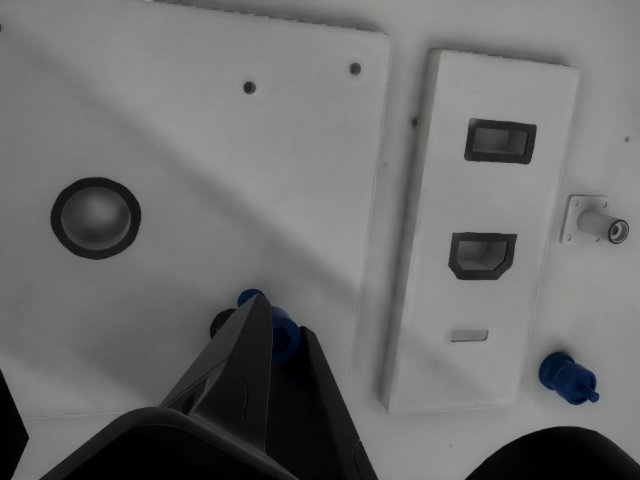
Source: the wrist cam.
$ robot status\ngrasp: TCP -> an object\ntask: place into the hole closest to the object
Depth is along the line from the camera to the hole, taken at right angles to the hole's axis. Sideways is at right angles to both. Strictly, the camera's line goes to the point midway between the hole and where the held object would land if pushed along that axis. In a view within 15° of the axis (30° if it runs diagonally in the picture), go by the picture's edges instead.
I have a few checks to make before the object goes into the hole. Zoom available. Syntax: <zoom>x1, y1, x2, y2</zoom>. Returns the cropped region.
<zoom>170, 240, 330, 400</zoom>
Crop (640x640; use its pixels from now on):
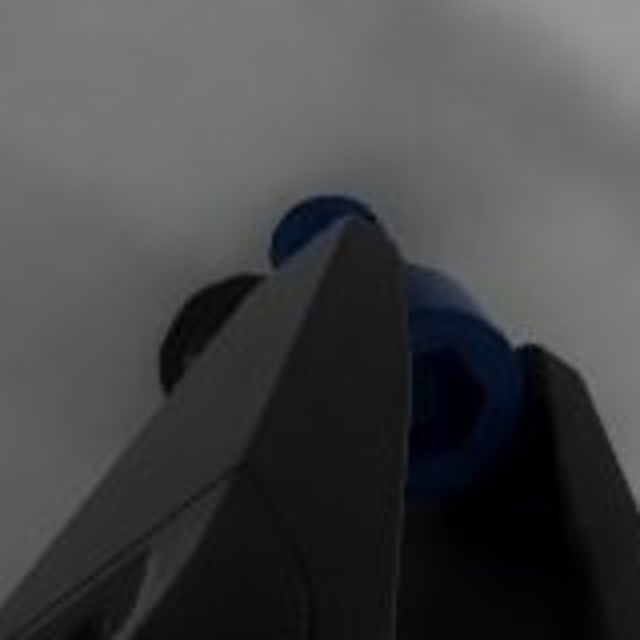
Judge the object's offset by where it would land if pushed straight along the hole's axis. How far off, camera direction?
5 mm too close to the camera.
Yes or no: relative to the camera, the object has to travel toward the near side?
No
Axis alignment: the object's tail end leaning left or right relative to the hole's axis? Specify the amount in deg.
0°
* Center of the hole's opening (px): (245, 357)
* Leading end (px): (325, 245)
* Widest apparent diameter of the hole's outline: 124 px
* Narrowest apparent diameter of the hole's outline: 109 px
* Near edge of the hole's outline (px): (217, 309)
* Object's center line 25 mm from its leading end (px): (415, 382)
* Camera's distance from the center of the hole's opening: 19.3 cm
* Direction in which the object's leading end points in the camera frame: [-0.32, -0.26, 0.91]
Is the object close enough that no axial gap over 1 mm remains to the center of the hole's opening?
Yes
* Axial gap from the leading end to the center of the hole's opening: 0 mm
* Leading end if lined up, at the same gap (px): (247, 360)
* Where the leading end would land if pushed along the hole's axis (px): (324, 243)
